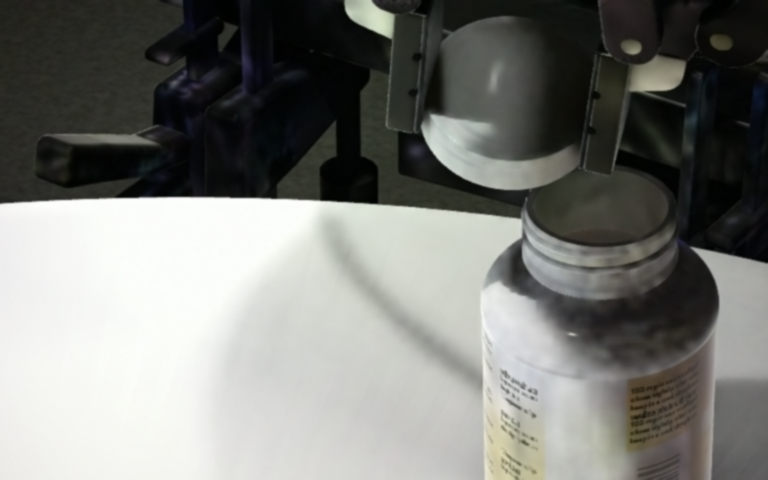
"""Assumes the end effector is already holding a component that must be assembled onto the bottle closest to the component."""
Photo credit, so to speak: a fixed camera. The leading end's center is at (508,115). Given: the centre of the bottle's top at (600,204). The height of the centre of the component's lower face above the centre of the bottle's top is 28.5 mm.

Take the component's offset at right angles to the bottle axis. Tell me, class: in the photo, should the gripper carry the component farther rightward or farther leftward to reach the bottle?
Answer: It should carry it farther rightward.
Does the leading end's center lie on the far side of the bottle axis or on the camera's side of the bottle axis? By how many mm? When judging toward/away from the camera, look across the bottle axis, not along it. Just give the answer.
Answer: camera's side, 6.8 mm
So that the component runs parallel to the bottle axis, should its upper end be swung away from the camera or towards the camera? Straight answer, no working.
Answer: away
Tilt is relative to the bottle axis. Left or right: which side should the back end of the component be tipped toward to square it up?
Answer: Left
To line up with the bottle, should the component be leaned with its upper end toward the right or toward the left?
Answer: Its upper end should be leaned toward the left.
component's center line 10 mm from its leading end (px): (511,89)
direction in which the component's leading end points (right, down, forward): [-0.02, 0.53, 0.85]
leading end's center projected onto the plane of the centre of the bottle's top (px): (510,221)
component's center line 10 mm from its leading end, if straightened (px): (508,77)
